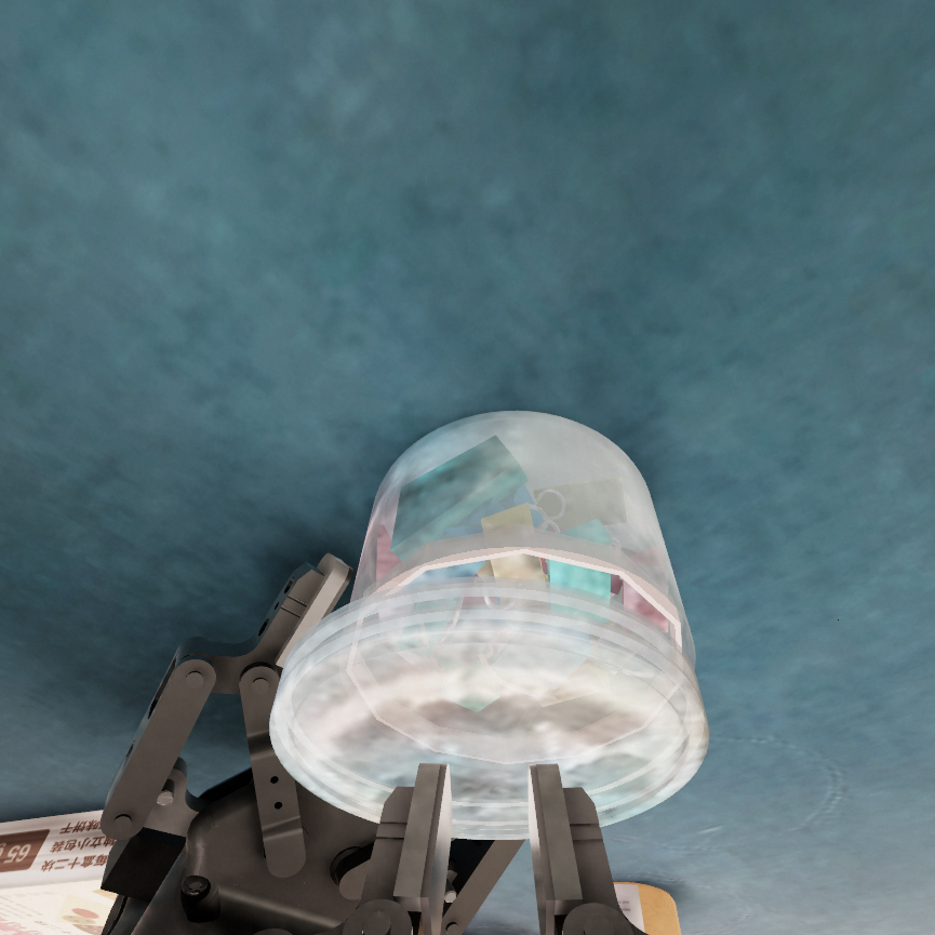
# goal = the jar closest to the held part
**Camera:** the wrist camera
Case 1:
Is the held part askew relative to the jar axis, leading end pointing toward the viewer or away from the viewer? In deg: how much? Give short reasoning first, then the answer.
Leading end at (486, 713)
10 mm back along its center line: (486, 750)
If it were straight, that would be at (486, 749)
The difference has a component of 1.5 px away from the viewer
At about 2.27 px/mm, that's 1.5 / 2.27 = 0.7 mm
Its rear end leans asin(0.7 / 10) = 4° that way, so its leading end points toward the viewer
Answer: Toward, 4 degrees
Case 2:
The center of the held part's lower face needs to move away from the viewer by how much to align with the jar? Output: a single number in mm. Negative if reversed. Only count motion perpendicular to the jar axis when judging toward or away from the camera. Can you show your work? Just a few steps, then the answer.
Leading end at (486, 713), jar at (516, 674)
Gap along the axis ≈ 17.9 mm
Pushed straight on, it lands at (487, 657)
Its miss has a component of 16.8 px toward the viewer
Scale that way ≈ 2.3 px/mm
Offset = 16.8 / 2.3 = 7.3 mm
Answer: 7.3
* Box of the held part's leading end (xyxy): [281, 576, 697, 799]
